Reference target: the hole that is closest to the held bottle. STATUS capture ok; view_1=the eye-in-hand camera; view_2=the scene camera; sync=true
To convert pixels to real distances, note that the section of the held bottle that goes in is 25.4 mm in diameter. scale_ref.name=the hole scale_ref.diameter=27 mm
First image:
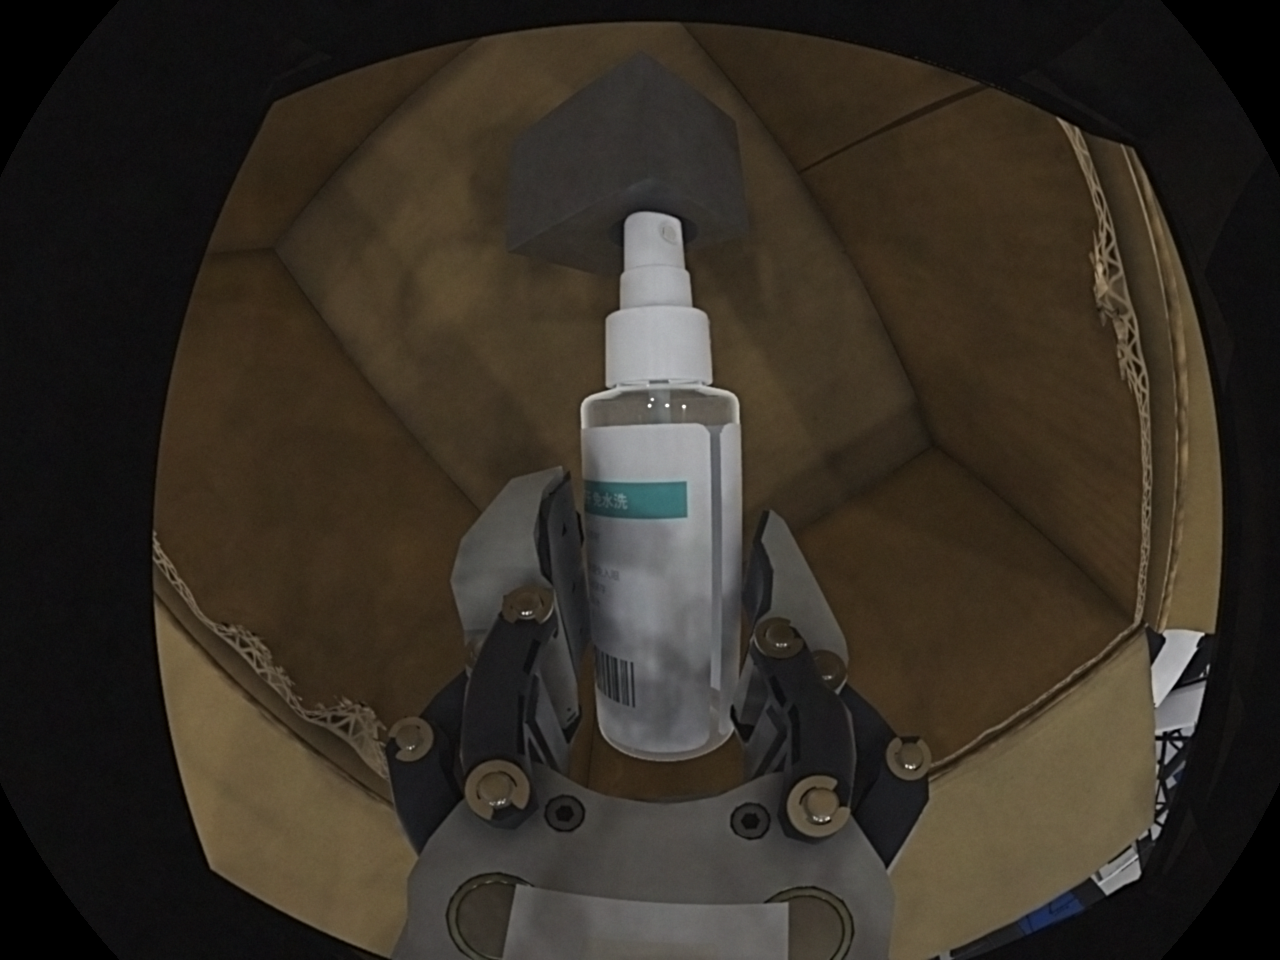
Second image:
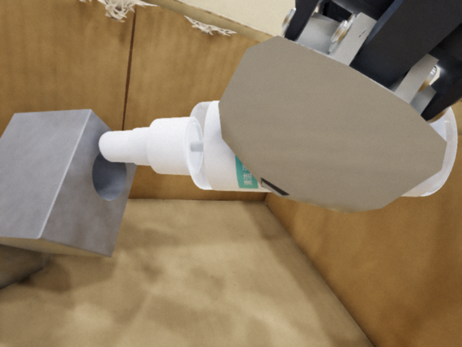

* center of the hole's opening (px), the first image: [653, 233]
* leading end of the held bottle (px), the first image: [652, 220]
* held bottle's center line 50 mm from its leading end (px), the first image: [659, 406]
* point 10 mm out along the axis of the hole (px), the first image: [654, 263]
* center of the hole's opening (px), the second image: [111, 174]
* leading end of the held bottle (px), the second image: [108, 146]
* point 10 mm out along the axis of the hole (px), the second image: [128, 174]
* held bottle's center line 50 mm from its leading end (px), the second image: [206, 146]
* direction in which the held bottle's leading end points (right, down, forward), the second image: [-0.98, -0.02, 0.20]
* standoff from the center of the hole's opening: 3.0 mm
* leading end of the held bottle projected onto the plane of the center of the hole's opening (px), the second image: [103, 146]
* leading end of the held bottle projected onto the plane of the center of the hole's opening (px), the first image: [652, 211]
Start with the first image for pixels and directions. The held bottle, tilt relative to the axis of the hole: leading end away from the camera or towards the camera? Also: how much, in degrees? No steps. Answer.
towards, 1°
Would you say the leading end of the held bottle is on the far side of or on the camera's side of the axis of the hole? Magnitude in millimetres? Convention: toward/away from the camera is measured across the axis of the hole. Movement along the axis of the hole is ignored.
camera's side, 14.8 mm
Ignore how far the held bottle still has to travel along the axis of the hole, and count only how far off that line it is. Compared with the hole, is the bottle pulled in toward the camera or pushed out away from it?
Pulled in
